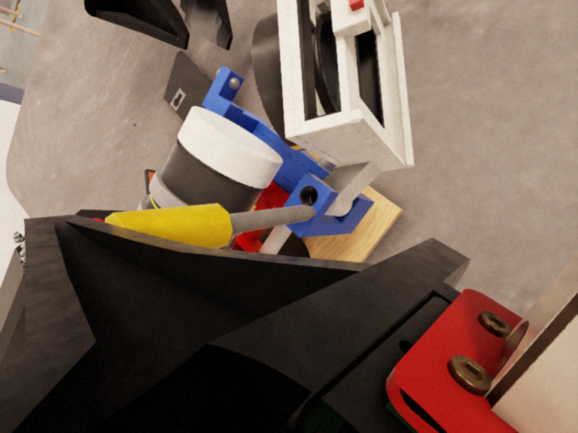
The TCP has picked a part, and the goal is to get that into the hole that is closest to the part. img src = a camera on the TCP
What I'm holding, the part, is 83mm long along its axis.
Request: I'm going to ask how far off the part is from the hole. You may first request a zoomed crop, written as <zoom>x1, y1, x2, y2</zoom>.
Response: <zoom>260, 170, 360, 270</zoom>
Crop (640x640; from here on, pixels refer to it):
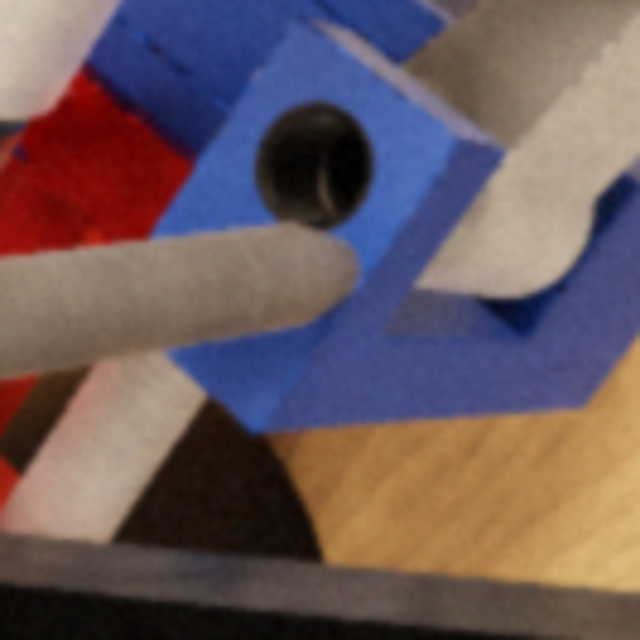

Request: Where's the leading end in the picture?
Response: (337, 267)

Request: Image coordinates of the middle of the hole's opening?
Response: (313, 167)

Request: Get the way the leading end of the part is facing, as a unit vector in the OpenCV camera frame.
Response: [0.66, -0.10, 0.75]

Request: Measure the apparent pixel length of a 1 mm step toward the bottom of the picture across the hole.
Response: 14.1

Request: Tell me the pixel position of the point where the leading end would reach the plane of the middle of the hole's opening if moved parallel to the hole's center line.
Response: (347, 267)

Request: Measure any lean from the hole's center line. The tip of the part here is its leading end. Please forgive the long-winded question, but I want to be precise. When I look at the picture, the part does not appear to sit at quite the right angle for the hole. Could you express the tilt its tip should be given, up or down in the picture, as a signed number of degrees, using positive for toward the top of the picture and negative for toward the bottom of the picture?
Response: -8°

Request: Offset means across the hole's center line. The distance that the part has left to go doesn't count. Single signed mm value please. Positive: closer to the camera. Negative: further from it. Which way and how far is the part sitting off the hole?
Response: 3.5

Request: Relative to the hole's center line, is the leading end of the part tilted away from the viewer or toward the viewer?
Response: Toward

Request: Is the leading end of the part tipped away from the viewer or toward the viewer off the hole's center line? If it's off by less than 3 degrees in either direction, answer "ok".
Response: Toward

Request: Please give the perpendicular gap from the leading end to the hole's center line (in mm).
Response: 7.6 mm
